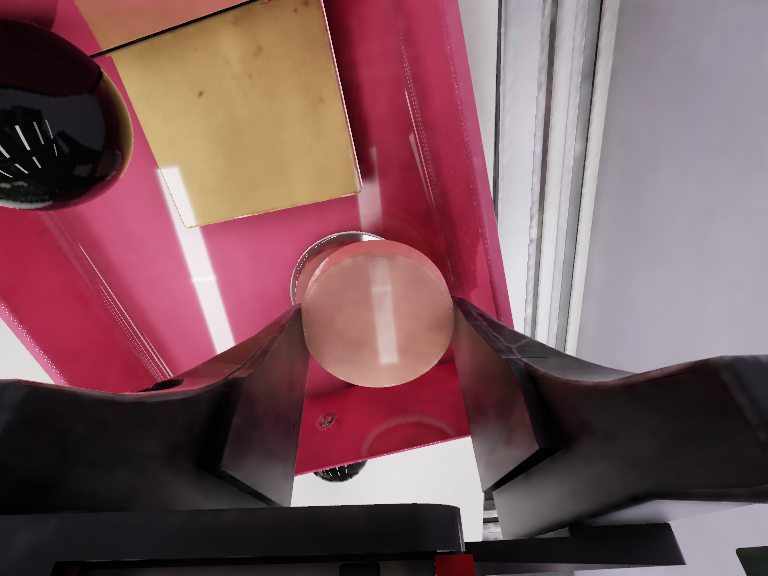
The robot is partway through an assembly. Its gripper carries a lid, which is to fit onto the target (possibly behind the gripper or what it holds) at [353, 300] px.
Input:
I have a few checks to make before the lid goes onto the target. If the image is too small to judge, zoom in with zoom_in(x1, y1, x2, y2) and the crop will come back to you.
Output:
zoom_in(210, 170, 480, 440)
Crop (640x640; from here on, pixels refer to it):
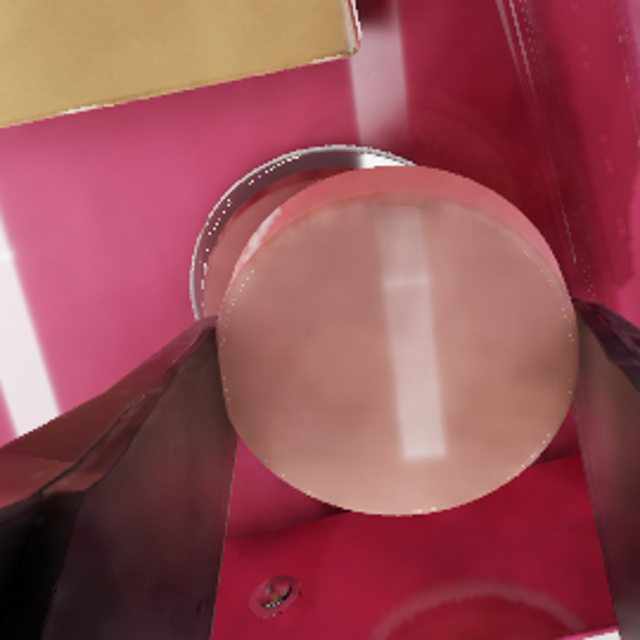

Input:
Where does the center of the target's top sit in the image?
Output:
(341, 308)

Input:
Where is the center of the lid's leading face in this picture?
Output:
(397, 329)

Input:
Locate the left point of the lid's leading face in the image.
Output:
(225, 321)

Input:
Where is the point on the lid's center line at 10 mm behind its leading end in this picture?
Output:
(397, 358)

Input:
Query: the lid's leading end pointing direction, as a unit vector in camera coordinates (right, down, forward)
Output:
[-0.02, -0.40, 0.91]

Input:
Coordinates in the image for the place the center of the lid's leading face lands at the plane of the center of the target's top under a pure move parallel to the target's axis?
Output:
(397, 298)

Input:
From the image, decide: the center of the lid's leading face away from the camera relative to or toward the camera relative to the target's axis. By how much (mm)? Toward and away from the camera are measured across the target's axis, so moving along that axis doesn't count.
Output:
toward, 2 mm

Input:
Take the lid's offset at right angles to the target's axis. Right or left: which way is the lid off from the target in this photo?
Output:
It's off to the right.

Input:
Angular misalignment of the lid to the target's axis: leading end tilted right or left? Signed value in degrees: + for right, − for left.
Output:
1

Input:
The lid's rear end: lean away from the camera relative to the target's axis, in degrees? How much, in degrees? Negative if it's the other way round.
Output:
-1
